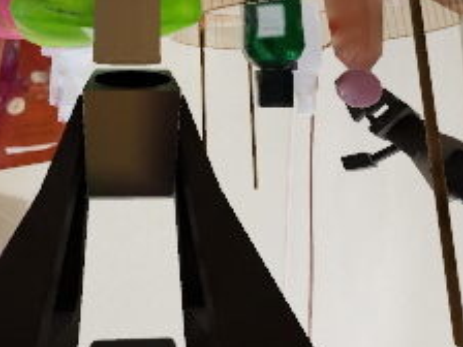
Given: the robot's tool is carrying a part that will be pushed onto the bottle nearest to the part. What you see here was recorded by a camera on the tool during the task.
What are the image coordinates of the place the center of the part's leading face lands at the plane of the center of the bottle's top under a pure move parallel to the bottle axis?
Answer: (132, 61)

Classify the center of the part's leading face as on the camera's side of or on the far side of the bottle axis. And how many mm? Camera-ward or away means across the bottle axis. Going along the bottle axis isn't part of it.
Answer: Unclear from this view: probably between 17 mm to the camera's side and 12 mm to the far side. I'd look again from closer, or from another side.

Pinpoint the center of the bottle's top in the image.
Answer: (127, 62)

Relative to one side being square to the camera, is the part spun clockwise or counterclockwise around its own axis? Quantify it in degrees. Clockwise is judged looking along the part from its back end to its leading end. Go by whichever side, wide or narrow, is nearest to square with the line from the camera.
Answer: 0°

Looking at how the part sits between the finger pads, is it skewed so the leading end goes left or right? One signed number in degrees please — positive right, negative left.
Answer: +1

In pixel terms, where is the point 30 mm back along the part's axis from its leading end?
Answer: (131, 166)

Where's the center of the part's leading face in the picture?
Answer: (132, 78)

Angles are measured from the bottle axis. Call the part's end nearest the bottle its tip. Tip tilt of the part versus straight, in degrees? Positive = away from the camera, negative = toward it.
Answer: -16°

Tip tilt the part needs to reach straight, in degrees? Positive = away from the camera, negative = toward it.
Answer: +16°
